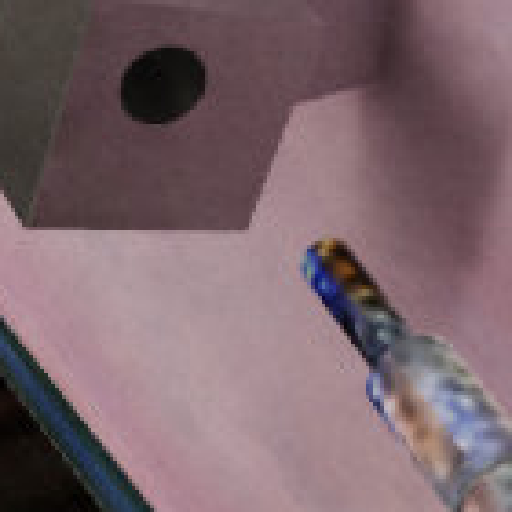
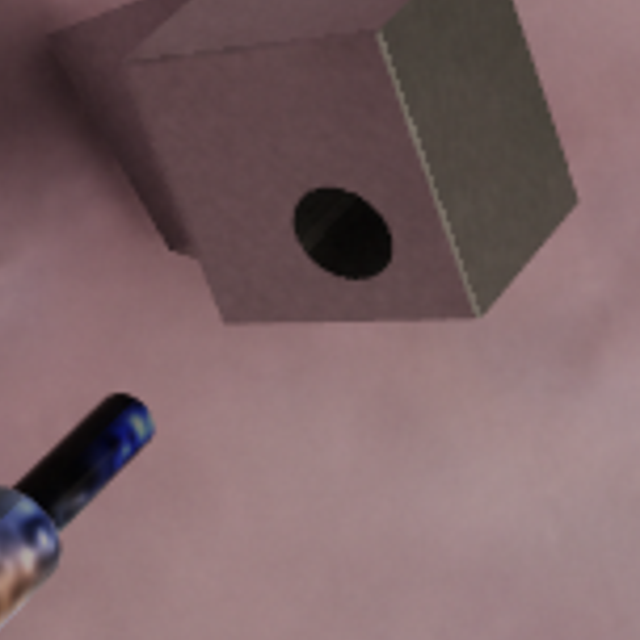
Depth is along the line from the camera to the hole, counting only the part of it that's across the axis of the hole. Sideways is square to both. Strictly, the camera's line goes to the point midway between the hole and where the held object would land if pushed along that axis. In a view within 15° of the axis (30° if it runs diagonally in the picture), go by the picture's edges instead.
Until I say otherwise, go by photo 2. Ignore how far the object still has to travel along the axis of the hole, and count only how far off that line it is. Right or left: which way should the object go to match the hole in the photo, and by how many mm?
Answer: Right, 3 mm

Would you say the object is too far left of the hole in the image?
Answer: Yes

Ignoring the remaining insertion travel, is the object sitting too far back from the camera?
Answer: Yes.
